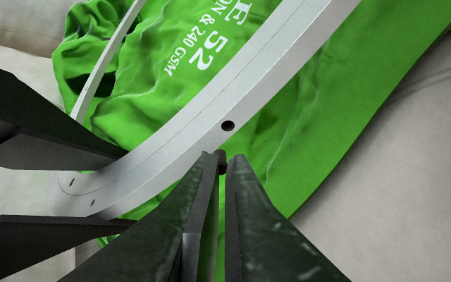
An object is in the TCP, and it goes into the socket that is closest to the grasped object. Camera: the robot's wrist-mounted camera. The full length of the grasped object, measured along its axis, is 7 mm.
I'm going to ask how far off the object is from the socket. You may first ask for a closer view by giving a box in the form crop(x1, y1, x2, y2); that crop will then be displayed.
crop(170, 100, 270, 200)
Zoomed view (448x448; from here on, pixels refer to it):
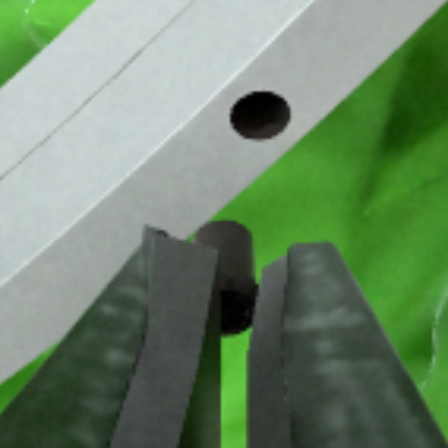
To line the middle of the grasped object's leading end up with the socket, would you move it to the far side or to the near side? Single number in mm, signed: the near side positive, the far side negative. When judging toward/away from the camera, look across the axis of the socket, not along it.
+1.5
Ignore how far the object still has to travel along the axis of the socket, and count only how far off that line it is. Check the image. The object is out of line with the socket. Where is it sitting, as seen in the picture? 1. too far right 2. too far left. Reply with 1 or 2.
2
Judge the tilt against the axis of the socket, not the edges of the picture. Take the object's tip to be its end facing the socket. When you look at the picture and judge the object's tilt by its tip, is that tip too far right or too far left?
The tip is too far right.
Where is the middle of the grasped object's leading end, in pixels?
[223, 243]
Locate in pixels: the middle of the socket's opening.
[260, 115]
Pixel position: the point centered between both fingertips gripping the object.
[229, 227]
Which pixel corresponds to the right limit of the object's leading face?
[253, 240]
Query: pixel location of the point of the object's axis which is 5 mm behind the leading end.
[224, 292]
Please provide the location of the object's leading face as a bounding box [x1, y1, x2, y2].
[192, 219, 253, 265]
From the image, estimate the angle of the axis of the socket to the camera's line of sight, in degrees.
37°
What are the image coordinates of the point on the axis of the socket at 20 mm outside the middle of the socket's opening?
[289, 302]
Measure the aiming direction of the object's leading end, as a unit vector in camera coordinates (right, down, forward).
[-0.03, -0.62, 0.78]
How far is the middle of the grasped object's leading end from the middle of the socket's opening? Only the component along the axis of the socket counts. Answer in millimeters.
11.7 mm
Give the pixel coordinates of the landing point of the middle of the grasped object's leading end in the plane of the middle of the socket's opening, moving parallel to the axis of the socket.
[211, 139]
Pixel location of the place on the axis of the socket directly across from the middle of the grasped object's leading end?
[276, 218]
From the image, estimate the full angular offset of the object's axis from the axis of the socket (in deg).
3°
